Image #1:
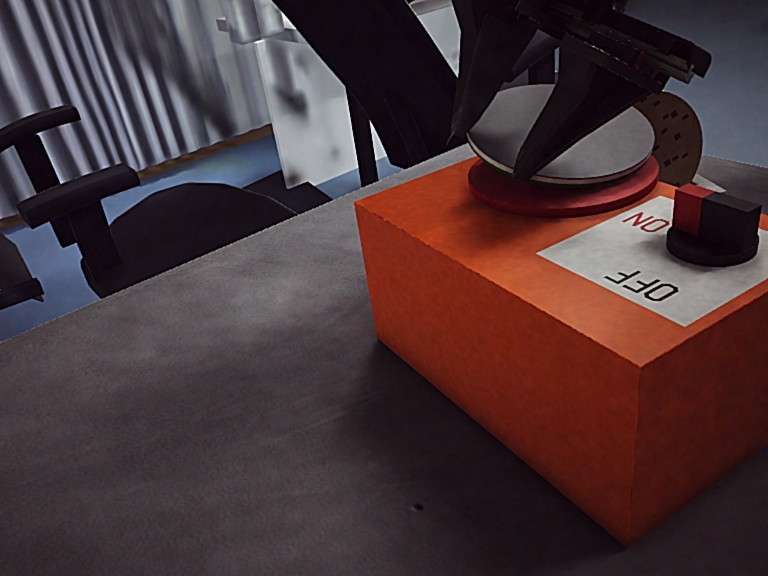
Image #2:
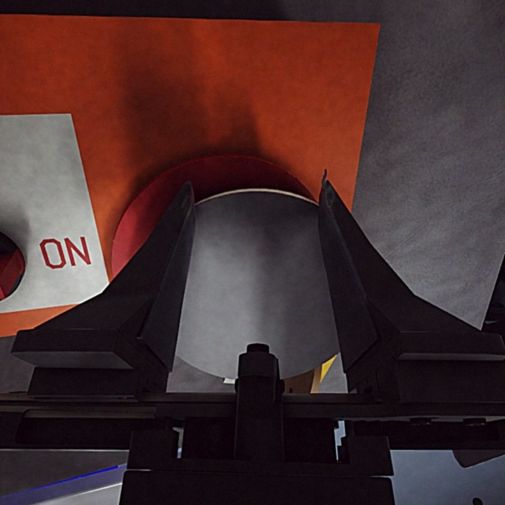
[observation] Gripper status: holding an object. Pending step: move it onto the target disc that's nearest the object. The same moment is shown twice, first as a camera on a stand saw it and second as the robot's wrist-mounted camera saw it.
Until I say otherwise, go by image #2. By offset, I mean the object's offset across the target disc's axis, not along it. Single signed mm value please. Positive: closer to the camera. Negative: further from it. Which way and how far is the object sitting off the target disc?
-12.9
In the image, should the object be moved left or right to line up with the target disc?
Left
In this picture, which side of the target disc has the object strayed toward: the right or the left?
It has strayed toward the right.
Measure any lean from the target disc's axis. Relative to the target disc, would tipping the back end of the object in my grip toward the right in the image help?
Yes
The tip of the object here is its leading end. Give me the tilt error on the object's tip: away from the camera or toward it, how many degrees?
Away from the camera, 5°
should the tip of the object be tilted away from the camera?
no
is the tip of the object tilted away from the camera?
yes
